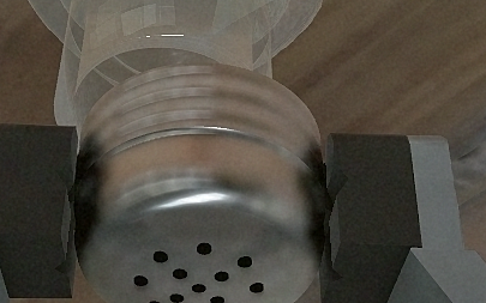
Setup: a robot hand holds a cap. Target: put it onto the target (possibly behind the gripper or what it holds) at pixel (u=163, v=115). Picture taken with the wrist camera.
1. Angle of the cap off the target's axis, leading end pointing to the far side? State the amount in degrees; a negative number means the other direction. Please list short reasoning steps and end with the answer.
Leading end at (200, 151)
20 mm back along its center line: (199, 271)
If it were straight, that would be at (196, 271)
The difference has a component of 0.1 px to the far side
At about 4.88 px/mm, that's 0.1 / 4.88 = 0.0 mm
Its rear end leans asin(0.0 / 20) = 0° that way
So: 0
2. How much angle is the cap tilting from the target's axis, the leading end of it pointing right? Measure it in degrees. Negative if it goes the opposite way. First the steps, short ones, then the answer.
Leading end at (200, 151)
20 mm back along its center line: (199, 271)
If it were straight, that would be at (196, 271)
The difference has a component of 2.6 px right
At about 8.19 px/mm, that's 2.6 / 8.19 = 0.3 mm
Its rear end leans asin(0.3 / 20) = 1° that way, so its leading end points left
So: -1
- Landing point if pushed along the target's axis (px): (200, 127)
